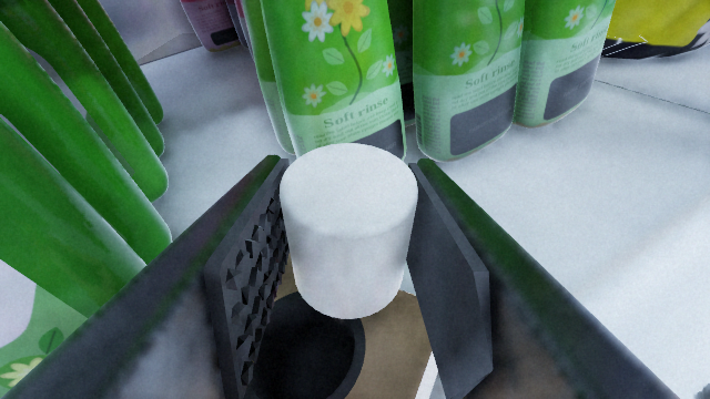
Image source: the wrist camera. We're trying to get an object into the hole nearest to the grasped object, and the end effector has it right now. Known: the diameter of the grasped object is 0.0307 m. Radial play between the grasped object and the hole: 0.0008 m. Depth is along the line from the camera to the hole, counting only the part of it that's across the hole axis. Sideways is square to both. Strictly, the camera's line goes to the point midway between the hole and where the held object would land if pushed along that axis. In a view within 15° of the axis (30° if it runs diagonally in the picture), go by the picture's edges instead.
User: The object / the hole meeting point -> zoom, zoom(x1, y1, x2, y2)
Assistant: zoom(160, 69, 490, 399)
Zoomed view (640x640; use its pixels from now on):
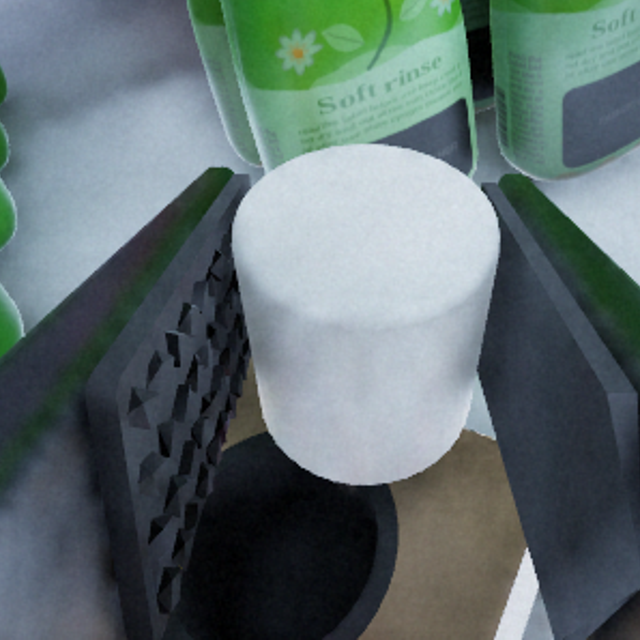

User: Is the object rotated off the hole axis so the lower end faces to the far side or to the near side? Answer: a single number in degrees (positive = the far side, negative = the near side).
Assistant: +6

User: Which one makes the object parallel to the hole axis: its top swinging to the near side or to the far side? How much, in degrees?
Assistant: 6 degrees to the far side

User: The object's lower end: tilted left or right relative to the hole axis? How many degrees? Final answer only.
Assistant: 9 degrees left

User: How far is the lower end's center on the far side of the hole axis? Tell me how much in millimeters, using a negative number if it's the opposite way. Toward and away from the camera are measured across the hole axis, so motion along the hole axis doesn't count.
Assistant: +5

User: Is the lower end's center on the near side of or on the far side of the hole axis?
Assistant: Far side

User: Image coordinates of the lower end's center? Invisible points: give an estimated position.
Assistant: [365, 389]

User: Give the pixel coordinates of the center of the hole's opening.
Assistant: [272, 540]

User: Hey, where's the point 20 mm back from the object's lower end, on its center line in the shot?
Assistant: [366, 299]

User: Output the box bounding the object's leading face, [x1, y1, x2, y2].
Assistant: [261, 310, 469, 488]

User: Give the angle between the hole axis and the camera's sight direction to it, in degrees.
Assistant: 29

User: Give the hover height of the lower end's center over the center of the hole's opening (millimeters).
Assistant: 16

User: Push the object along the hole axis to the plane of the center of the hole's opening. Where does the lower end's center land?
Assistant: [383, 444]

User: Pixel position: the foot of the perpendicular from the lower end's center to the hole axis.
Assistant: [239, 491]
